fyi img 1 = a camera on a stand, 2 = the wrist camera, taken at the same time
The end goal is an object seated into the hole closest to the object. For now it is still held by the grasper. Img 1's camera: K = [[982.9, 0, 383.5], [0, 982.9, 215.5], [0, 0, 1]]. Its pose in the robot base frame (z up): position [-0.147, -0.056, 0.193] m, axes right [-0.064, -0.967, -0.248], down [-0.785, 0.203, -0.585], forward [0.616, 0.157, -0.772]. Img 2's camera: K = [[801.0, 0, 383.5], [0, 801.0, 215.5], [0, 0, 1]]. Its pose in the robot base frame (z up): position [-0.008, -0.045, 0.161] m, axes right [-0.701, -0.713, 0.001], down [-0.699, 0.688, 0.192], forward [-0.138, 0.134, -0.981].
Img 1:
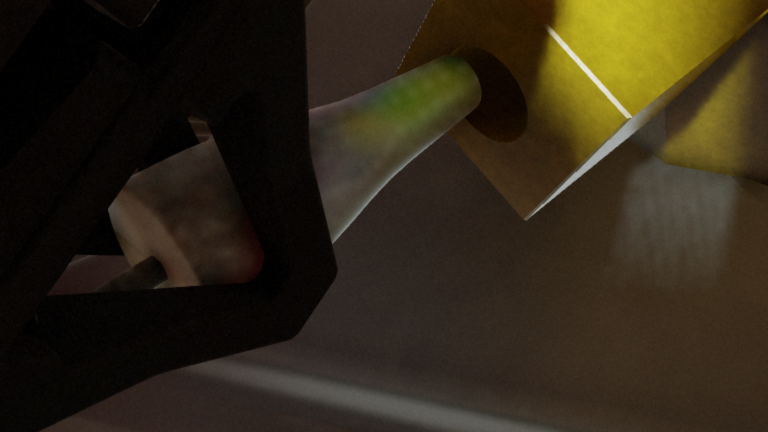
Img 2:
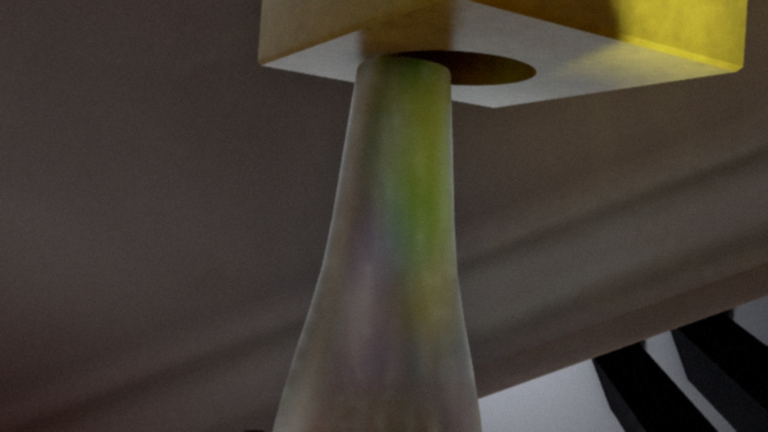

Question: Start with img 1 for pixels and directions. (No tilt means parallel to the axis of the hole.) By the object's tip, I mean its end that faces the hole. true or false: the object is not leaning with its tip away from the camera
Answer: false
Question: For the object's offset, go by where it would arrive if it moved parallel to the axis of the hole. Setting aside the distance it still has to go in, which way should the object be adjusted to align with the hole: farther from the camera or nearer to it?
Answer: Nearer
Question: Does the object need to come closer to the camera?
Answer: Yes.
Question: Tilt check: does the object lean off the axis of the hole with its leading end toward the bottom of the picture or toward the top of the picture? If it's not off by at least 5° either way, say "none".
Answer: none
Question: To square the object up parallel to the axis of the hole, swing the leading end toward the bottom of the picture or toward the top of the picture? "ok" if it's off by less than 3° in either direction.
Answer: ok
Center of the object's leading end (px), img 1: (459,81)
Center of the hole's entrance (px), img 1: (485,95)
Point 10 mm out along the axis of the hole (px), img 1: (449,120)
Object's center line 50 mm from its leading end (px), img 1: (255,208)
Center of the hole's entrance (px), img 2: (453,69)
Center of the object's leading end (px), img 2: (404,68)
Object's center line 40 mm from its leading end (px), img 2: (381,387)
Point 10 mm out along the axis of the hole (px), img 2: (448,147)
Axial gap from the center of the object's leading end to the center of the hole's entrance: 0 mm
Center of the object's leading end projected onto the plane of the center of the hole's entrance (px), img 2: (404,65)
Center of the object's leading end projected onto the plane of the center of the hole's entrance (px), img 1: (461,80)
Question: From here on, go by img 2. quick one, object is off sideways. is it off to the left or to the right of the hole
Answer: to the left
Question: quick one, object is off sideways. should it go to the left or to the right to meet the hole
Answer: to the right
